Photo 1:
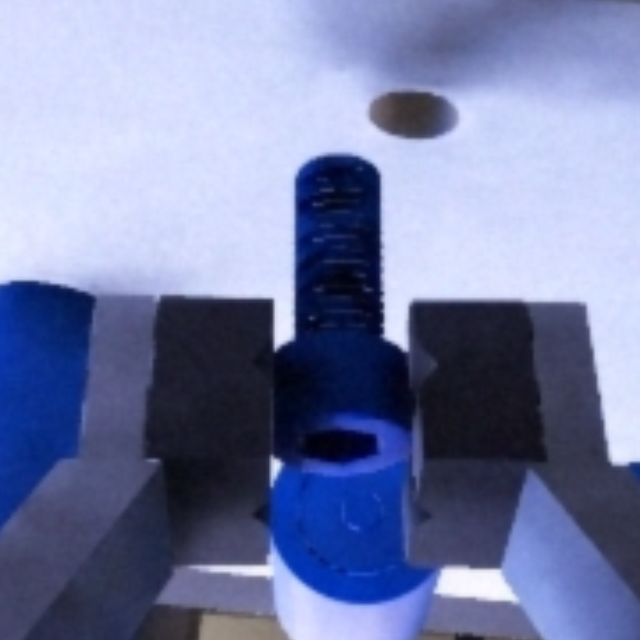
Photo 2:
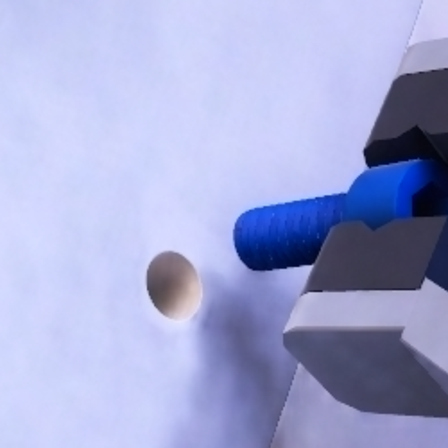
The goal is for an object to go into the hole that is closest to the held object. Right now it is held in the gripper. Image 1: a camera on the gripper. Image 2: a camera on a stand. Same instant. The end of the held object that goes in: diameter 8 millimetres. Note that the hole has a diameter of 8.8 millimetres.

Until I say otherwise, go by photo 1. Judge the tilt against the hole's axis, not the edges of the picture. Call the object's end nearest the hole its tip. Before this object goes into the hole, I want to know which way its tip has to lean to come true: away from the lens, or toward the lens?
Toward the lens

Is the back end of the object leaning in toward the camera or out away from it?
toward

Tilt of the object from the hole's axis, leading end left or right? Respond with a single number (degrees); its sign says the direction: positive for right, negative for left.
-5.8

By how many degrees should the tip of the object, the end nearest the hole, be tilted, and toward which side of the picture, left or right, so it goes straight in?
5.8° to the right

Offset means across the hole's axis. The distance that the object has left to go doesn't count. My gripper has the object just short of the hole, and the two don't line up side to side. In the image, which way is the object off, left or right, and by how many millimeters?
Left, 6.7 mm

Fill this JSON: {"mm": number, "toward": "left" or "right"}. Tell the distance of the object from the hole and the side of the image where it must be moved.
{"mm": 6.7, "toward": "right"}

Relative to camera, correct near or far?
Far
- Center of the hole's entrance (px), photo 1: [413, 116]
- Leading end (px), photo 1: [337, 175]
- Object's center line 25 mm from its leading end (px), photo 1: [339, 415]
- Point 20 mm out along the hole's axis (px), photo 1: [397, 301]
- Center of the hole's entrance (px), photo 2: [174, 285]
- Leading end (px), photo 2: [256, 239]
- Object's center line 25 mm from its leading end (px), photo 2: [412, 216]
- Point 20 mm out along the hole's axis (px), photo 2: [280, 246]
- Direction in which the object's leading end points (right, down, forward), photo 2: [-0.59, 0.03, 0.81]
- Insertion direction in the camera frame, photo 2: [-0.55, 0.18, 0.82]
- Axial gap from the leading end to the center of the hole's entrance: 9.2 mm
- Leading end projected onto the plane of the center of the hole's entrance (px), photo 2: [209, 257]
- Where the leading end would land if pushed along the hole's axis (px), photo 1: [347, 91]
